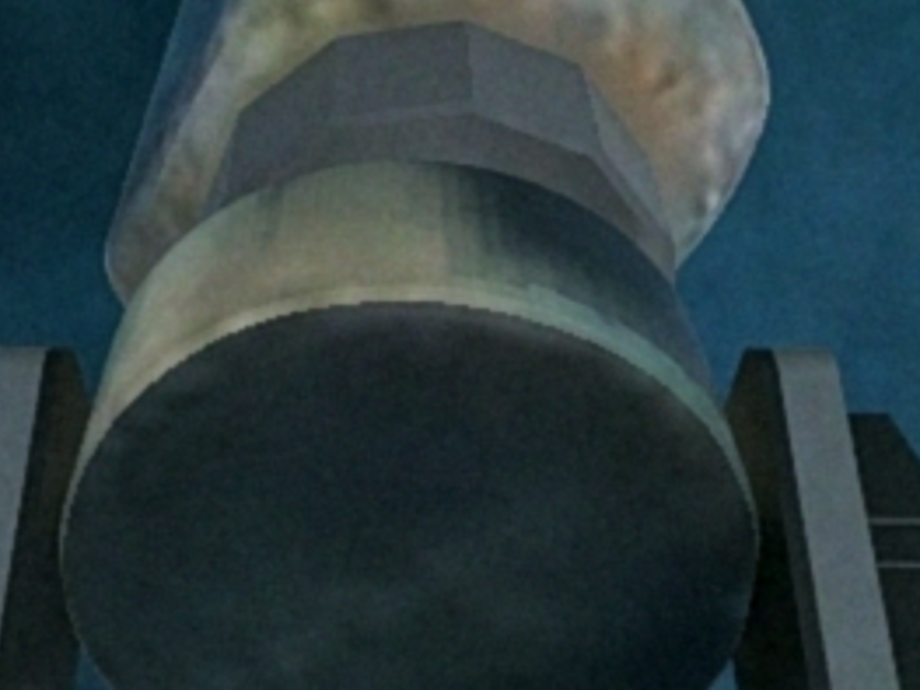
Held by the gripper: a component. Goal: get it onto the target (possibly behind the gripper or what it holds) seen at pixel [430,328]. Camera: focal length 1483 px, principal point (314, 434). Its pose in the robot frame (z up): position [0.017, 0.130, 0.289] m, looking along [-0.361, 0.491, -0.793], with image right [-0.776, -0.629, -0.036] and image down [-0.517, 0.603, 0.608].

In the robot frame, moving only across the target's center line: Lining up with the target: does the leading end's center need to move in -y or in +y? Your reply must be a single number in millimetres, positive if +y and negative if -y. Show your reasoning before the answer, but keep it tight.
Move right ≈ 3.4 mm, along [-0.73, -0.68, 0.00]
Move away from the camera ≈ 0.4 mm, along [-0.68, 0.73, 0.00]
y: 3.4 × -0.68 + 0.4 × 0.73 = -2.0 mm
Final answer: -2.0
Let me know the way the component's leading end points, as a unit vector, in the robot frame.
[-0.01, 0.01, -1.00]
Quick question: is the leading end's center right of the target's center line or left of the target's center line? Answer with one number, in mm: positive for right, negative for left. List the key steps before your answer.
Leading end at (401, 433), target at (430, 328)
Gap along the axis ≈ 19.5 mm
Pushed straight on, it lands at (400, 326)
Its miss has a component of 30.8 px left
Scale that way ≈ 9.0 px/mm
Offset = 30.8 / 9.0 = 3.4 mm
Final answer: -3.4
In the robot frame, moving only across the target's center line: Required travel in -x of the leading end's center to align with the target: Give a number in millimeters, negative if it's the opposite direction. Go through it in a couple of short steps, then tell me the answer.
Move right ≈ 3.4 mm, along [-0.73, -0.68, 0.00]
Move away from the camera ≈ 0.4 mm, along [-0.68, 0.73, 0.00]
x: 3.4 × -0.73 + 0.4 × -0.68 = -2.8 mm
Final answer: 2.8
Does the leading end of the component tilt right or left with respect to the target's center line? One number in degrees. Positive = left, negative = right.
0
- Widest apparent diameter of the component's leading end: 607 px
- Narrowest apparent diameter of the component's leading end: 489 px
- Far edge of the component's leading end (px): (410, 650)
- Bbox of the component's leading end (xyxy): [102, 158, 708, 649]
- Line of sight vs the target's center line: 33°
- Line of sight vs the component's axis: 36°
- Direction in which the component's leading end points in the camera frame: [0.04, -0.59, 0.80]
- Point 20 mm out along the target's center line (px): (436, 438)
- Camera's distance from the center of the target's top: 16.6 cm
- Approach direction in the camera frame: [0.04, -0.61, 0.79]
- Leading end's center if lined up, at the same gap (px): (435, 435)
